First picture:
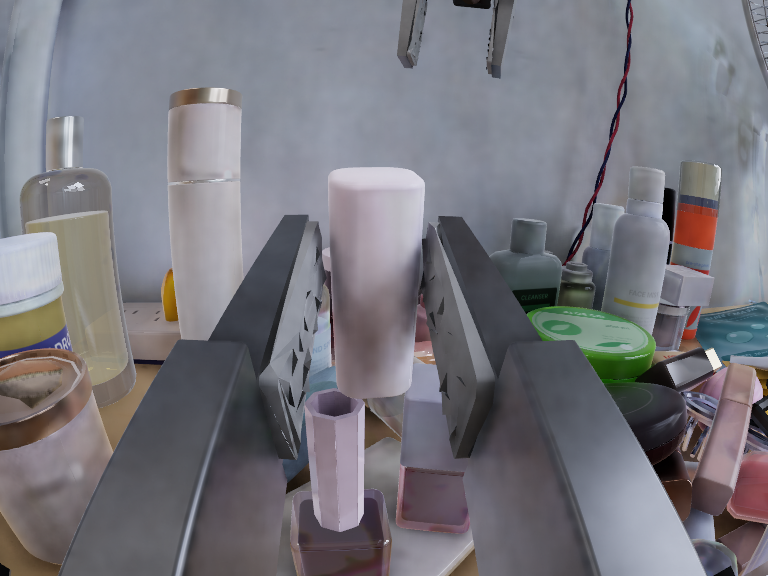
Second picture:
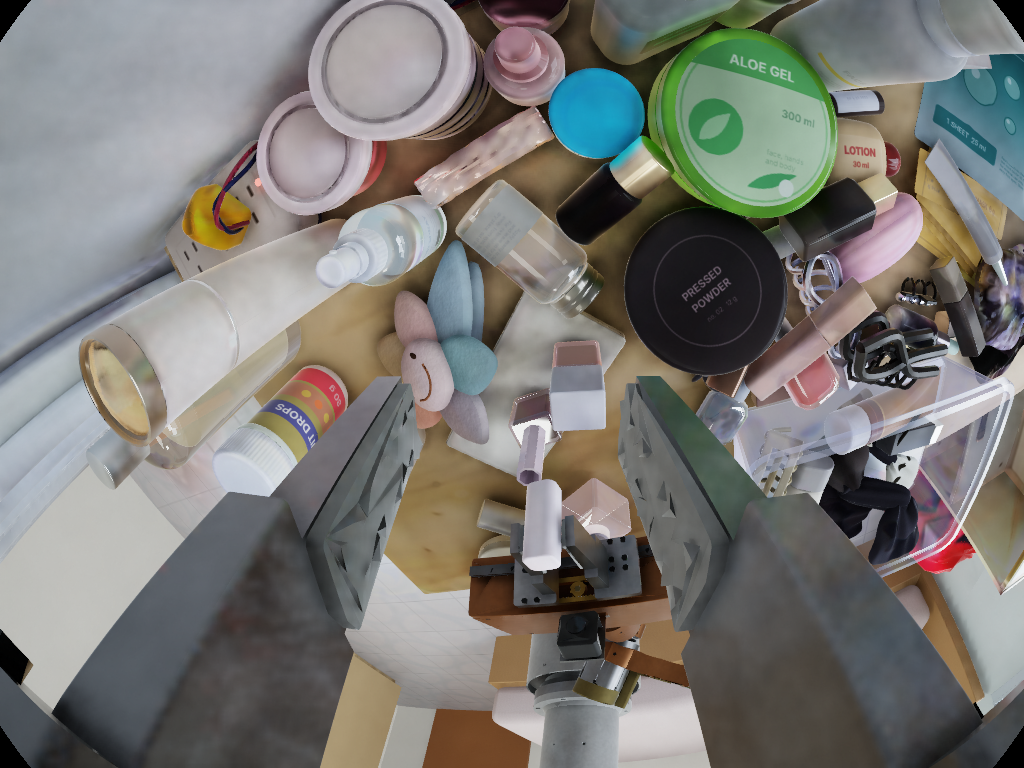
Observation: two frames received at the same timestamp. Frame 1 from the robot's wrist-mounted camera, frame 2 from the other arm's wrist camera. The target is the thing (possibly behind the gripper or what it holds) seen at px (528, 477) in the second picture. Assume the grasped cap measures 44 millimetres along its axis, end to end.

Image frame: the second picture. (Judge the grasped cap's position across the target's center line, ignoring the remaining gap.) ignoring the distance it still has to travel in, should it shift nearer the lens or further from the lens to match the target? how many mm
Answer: further from the lens, 1.6 mm
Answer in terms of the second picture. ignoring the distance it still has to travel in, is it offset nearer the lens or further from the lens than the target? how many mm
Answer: nearer the lens, 1.6 mm
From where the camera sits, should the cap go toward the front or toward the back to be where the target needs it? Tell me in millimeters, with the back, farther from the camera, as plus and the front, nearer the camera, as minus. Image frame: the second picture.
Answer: +1.6 mm
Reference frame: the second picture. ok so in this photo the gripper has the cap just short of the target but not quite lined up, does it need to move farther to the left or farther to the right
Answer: farther to the left
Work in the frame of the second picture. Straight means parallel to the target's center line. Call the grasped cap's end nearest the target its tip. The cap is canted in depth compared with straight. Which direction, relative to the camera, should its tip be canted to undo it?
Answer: Away from the camera
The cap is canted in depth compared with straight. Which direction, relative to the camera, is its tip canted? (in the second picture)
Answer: Toward the camera
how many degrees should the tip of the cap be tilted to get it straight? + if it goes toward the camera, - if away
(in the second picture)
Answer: -11°
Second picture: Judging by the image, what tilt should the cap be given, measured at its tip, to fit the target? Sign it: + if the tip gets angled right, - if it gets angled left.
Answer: 3°
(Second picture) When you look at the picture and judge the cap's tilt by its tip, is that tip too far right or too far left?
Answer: The tip is too far left.
